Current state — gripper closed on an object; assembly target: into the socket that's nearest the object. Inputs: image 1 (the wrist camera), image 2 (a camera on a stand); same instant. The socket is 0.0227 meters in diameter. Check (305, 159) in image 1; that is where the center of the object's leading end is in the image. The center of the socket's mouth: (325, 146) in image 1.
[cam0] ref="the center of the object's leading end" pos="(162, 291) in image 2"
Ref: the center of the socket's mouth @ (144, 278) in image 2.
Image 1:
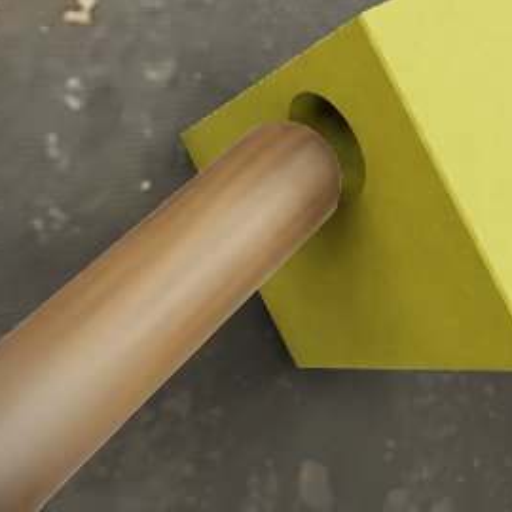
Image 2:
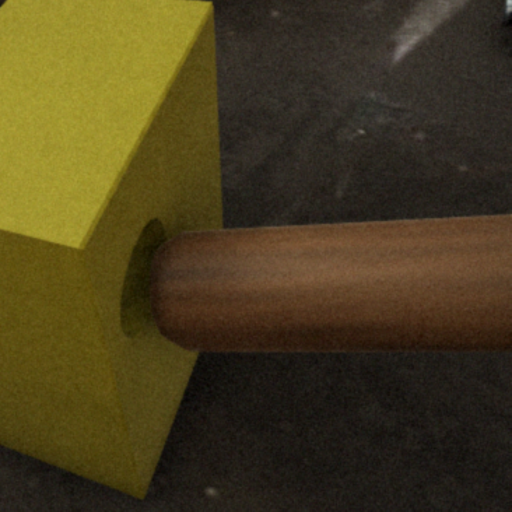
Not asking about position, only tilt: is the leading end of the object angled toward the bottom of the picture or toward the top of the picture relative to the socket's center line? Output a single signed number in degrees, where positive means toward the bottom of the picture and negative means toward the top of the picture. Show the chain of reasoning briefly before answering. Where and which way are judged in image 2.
Leading end at (162, 291)
30 mm back along its center line: (330, 287)
If it were straight, that would be at (328, 334)
The difference has a component of 46.2 px toward the top of the picture
At about 5.86 px/mm, that's 46.2 / 5.86 = 7.9 mm
Its back end leans asin(7.9 / 30) = 15° that way, so its leading end points toward the bottom of the picture
=> 15
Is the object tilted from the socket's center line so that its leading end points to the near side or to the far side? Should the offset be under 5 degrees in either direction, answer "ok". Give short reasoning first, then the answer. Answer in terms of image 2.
If it were straight, the object would be seen about 75° from end-on
It's seen about 72° from end-on
Its back end leans 75 - 72 = 3° to the near side, so its leading end points to the far side
=> ok
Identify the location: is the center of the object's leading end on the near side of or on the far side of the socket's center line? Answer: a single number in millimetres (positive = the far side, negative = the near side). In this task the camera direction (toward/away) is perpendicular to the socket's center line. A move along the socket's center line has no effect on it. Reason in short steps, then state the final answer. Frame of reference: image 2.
Image 2: leading end at (162, 291), socket at (144, 278)
Image 1: leading end at (305, 159), socket at (325, 146)
Let g be the gap along the axis, d the offset away from image 2's camera, and s the offset downward in image 2
s ≈ 1.5 mm
In image 2 it looks 4.0 mm out along the axis: 0.96 g + 0.29 d = 4.0
In image 1 it looks 0.2 mm across the axis (down is positive): 0.52 d - 0.85 s = 0.2
Solving: g = 3.3 mm, d = 2.8 mm
=> 2.8
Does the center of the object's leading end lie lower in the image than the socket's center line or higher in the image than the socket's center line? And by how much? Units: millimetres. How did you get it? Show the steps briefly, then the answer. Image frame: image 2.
Leading end at (162, 291), socket at (144, 278)
Gap along the axis ≈ 3.3 mm
Pushed straight in, it lands at (146, 287)
Its miss has a component of 8.2 px toward the bottom of the picture
Scale that way ≈ 5.35 px/mm
Offset = 8.2 / 5.35 = 1.5 mm
=> 1.5 mm lower
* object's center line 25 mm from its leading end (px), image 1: (222, 234)
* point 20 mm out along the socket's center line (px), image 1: (240, 192)
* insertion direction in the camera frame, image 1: [0.78, -0.38, 0.50]
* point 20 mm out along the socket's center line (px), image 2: (250, 305)
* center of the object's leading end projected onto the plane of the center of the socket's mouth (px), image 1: (318, 152)
